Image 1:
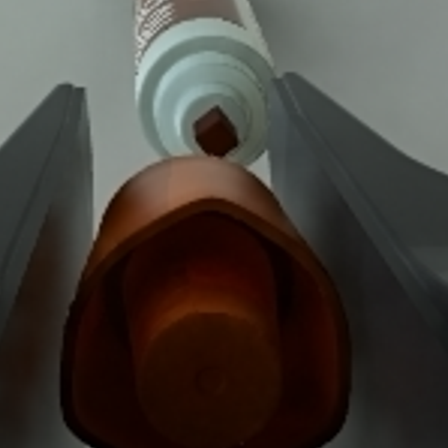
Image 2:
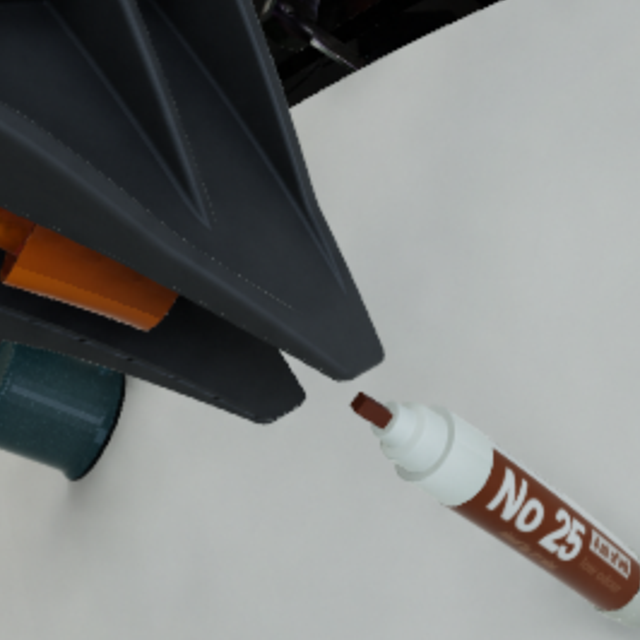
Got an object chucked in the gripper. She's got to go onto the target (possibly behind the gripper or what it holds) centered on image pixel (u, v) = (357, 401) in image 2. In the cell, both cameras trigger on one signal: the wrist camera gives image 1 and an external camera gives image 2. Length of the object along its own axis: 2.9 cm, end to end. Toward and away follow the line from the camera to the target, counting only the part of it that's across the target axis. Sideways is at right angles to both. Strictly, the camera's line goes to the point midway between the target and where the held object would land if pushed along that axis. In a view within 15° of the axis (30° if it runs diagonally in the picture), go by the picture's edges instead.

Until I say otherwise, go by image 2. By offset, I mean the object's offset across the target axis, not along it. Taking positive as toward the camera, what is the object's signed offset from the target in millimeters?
+3.8 mm
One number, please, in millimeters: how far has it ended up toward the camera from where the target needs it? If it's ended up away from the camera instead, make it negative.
+3.8 mm
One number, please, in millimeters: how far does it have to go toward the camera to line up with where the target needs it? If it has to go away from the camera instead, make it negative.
-3.8 mm
